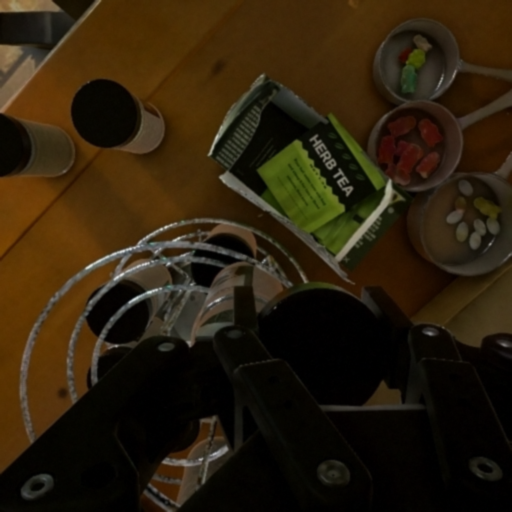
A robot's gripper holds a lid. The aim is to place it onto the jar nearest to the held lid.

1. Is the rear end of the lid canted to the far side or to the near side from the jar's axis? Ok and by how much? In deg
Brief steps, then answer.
Leading end at (313, 345)
10 mm back along its center line: (318, 354)
If it were straight, that would be at (316, 356)
The difference has a component of 2.2 px to the near side
At about 2.89 px/mm, that's 2.2 / 2.89 = 0.8 mm
Its rear end leans asin(0.8 / 10) = 5° that way, so its leading end points to the far side
Answer: 5° to the near side
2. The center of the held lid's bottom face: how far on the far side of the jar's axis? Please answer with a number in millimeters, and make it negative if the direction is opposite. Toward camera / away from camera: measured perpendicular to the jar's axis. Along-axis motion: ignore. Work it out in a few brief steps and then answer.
Leading end at (313, 345), jar at (241, 343)
Gap along the axis ≈ 34.2 mm
Pushed straight on, it lands at (304, 314)
Its miss has a component of 24.2 px to the near side
Scale that way ≈ 2.24 px/mm
Offset = 24.2 / 2.24 = 10.8 mm
Answer: -10.8
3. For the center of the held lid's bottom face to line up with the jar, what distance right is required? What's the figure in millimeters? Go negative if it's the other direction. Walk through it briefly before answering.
Leading end at (313, 345), jar at (241, 343)
Gap along the axis ≈ 34.2 mm
Pushed straight on, it lands at (304, 314)
Its miss has a component of 64.8 px right
Scale that way ≈ 2.35 px/mm
Offset = 64.8 / 2.35 = 27.6 mm
Answer: -27.6
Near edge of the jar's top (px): (237, 293)
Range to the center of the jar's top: 19.5 cm
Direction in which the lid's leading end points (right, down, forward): [-0.04, -0.10, 0.99]
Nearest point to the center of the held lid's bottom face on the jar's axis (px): (236, 379)
